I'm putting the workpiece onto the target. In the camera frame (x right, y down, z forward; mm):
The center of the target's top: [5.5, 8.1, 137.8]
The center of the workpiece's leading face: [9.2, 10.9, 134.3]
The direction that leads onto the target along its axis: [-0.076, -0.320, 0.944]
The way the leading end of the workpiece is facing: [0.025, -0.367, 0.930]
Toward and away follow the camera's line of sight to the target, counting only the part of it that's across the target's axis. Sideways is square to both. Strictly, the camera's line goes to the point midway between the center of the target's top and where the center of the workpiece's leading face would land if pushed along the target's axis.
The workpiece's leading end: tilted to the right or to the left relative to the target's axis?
right
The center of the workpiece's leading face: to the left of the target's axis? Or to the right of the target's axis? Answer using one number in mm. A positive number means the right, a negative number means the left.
3
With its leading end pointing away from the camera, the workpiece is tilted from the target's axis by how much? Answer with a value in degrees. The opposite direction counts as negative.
-0.9
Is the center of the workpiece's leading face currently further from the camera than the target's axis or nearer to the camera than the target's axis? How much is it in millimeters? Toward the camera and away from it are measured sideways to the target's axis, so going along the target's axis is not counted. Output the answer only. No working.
further, 2 mm
